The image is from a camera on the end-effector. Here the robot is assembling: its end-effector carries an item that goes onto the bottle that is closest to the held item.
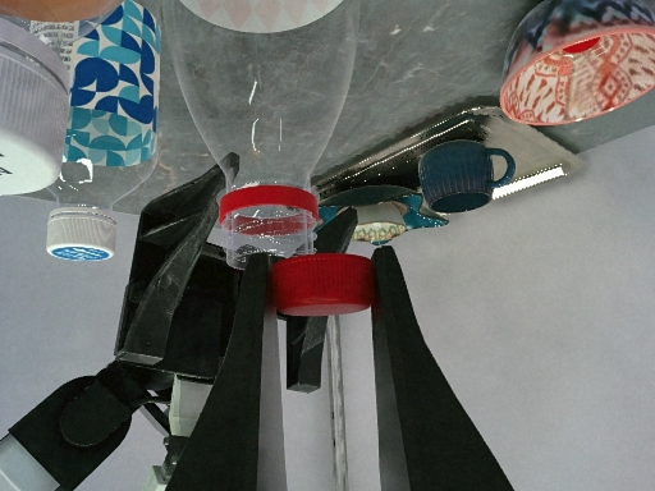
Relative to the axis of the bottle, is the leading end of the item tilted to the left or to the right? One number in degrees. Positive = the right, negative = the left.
0.6
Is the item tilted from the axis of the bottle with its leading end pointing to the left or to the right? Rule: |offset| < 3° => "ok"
ok
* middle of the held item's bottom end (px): (322, 265)
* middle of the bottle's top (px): (270, 261)
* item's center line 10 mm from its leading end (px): (324, 300)
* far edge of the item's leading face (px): (320, 276)
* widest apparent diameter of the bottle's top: 87 px
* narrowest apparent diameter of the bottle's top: 21 px
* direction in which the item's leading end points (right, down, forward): [-0.05, -0.96, 0.27]
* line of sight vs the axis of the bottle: 75.8°
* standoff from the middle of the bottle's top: 1.1 mm
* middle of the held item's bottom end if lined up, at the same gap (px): (270, 265)
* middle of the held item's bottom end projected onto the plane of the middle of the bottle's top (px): (322, 262)
